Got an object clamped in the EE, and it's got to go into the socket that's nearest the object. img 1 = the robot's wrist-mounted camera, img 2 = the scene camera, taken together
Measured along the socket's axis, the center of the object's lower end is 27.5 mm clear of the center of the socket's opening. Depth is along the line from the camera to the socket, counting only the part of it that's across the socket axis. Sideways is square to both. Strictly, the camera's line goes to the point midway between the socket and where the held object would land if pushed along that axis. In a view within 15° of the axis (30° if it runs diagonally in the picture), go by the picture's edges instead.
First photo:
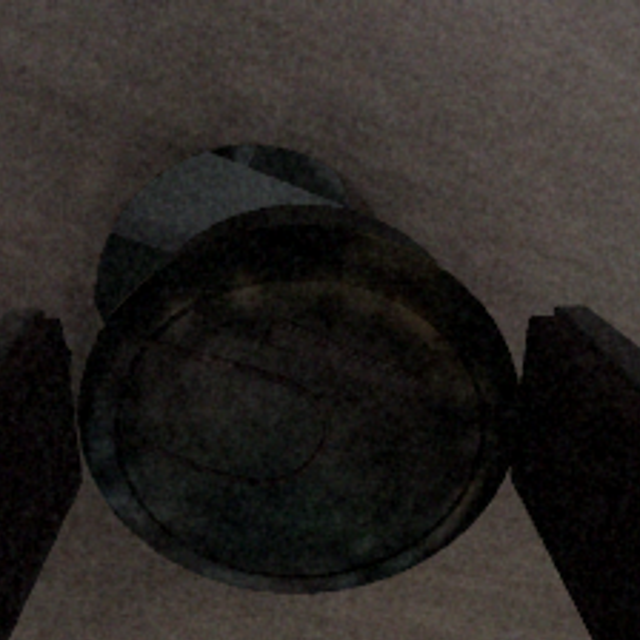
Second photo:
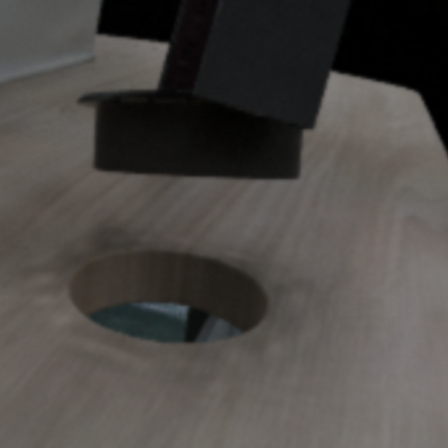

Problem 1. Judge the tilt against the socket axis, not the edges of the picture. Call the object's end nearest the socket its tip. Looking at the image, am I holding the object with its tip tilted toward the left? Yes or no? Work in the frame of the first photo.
No
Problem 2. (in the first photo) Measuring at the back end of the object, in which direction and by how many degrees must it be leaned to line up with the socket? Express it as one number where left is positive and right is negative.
-14.0°
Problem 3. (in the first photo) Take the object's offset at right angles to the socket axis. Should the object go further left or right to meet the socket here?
left
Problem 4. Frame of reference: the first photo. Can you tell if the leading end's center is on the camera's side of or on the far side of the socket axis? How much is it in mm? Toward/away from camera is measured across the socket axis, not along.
Camera's side, 2 mm
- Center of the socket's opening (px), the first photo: (248, 302)
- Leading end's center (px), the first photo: (300, 371)
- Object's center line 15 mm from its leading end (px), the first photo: (303, 442)
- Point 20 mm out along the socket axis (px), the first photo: (282, 364)
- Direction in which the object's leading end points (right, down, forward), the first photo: [-0.02, -0.64, 0.77]
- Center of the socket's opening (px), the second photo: (168, 288)
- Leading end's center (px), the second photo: (196, 172)
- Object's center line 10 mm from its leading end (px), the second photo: (199, 123)
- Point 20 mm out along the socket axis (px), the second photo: (178, 204)
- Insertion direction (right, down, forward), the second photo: [-0.16, 0.87, 0.47]
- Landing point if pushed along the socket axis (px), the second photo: (181, 290)
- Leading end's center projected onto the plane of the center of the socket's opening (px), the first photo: (250, 284)
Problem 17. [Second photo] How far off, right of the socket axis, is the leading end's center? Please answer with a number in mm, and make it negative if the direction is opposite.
3
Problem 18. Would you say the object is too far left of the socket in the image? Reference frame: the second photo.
No
